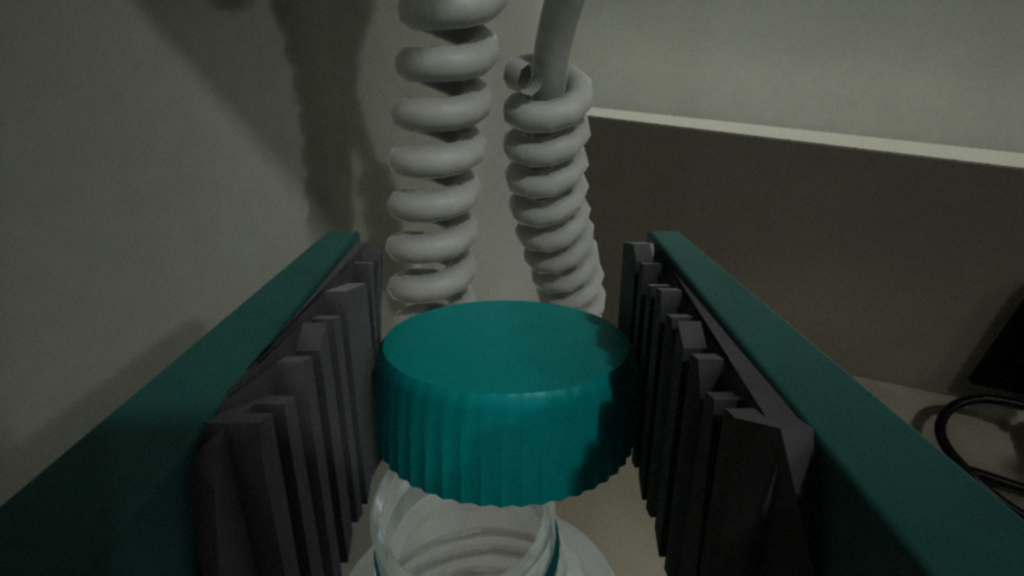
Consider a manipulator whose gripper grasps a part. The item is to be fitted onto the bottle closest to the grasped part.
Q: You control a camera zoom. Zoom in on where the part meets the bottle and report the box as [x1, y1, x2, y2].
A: [330, 26, 880, 576]
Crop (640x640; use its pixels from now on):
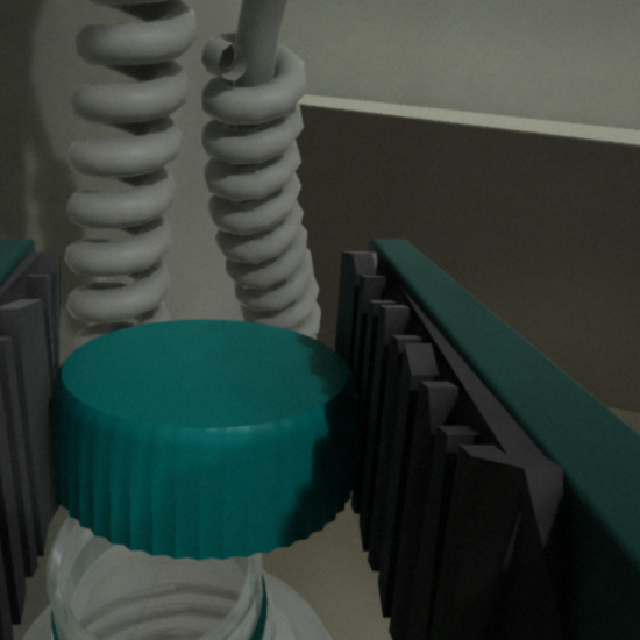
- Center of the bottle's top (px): [154, 554]
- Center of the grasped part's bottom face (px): [204, 466]
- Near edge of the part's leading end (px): [224, 559]
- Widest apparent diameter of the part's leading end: 300 px
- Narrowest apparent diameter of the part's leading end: 157 px
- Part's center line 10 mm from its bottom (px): [204, 381]
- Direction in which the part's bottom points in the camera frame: [-0.01, 0.96, 0.29]
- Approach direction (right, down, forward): [0.01, 0.77, 0.64]
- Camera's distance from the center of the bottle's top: 9.6 cm
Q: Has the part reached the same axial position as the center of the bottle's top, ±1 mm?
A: No
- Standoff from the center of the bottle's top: 2.0 cm
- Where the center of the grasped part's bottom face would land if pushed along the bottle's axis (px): [207, 566]
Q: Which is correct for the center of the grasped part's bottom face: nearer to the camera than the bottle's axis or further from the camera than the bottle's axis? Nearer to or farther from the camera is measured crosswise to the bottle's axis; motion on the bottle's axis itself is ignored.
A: Nearer
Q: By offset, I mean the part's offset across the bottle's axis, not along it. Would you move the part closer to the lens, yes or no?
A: No
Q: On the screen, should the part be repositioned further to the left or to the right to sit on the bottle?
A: It should be repositioned further to the left.
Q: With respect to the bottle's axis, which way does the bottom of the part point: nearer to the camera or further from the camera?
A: Nearer
